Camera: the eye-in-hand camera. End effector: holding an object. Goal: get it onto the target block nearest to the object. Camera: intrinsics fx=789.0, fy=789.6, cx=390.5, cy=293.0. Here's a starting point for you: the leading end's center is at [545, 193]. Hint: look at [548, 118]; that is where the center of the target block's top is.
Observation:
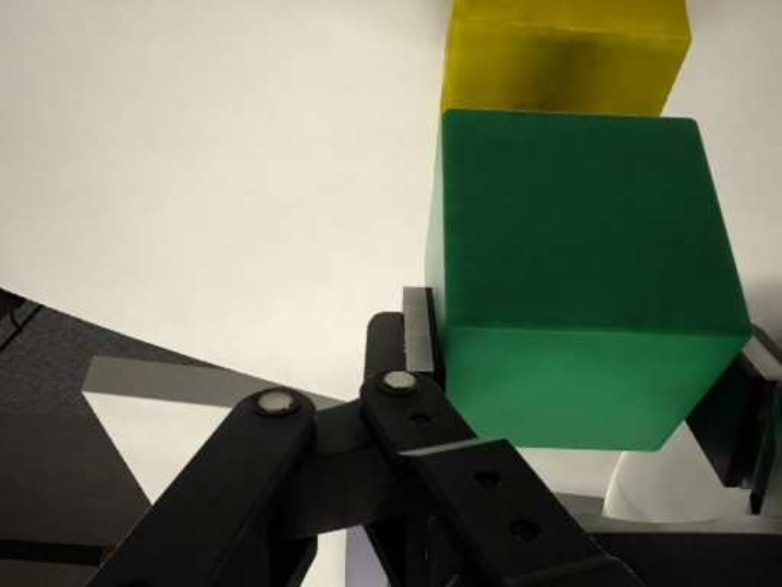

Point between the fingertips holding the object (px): [544, 331]
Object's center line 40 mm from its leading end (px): [563, 353]
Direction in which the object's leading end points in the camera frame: [0.02, -0.83, 0.55]
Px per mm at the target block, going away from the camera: 3.2
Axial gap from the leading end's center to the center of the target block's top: 18 mm
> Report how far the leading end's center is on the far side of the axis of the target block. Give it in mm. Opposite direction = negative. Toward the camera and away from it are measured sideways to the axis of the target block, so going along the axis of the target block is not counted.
4
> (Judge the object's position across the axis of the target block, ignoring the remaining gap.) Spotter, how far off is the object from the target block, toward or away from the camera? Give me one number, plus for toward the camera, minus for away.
-4 mm
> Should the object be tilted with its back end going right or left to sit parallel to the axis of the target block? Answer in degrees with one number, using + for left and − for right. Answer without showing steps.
4
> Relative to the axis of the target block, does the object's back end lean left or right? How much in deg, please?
Right, 4°
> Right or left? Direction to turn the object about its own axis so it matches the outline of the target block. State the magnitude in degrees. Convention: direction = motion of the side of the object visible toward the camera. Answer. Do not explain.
0°
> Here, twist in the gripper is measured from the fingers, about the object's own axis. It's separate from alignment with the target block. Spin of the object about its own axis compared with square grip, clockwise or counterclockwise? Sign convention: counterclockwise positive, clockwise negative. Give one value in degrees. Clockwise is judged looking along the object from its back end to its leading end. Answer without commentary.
-1
